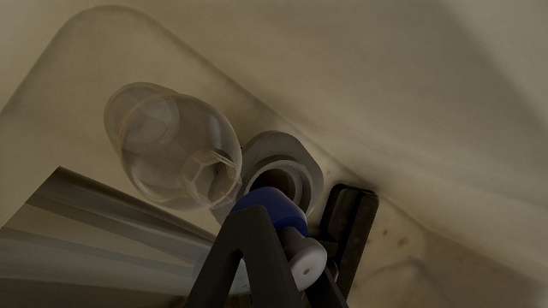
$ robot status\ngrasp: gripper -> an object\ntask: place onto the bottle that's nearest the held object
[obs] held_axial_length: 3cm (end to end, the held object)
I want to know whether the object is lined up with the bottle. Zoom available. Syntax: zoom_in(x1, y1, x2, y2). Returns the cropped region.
zoom_in(140, 138, 310, 308)
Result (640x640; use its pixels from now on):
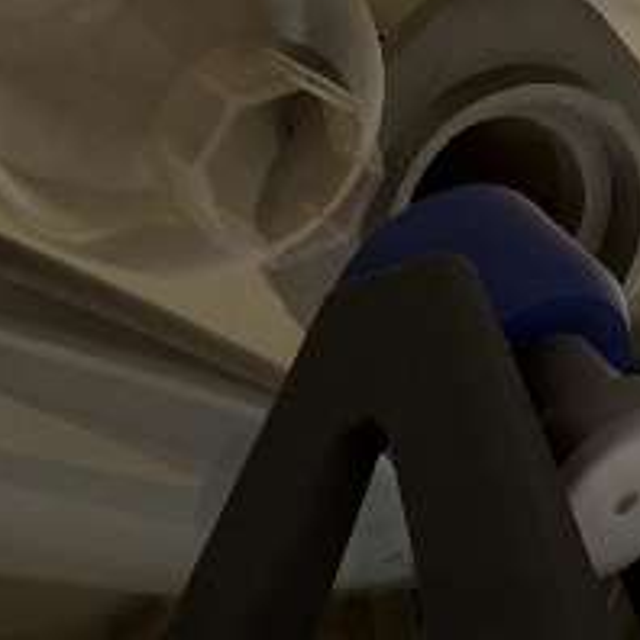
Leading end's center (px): [440, 301]
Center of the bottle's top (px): [292, 173]
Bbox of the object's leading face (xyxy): [318, 184, 551, 411]
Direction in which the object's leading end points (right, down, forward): [-0.54, -0.44, 0.72]
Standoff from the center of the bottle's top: 17 mm

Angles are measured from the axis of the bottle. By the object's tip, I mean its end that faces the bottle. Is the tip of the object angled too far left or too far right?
Too far left

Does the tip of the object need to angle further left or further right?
Further right

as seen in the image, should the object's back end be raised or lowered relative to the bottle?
it should be raised.

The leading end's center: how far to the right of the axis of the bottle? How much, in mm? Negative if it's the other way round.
+9

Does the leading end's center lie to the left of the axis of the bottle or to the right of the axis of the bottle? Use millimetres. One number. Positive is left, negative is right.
-9

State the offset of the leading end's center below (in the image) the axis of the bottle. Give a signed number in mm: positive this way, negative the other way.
+9

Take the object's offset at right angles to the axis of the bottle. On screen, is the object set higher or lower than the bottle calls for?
lower
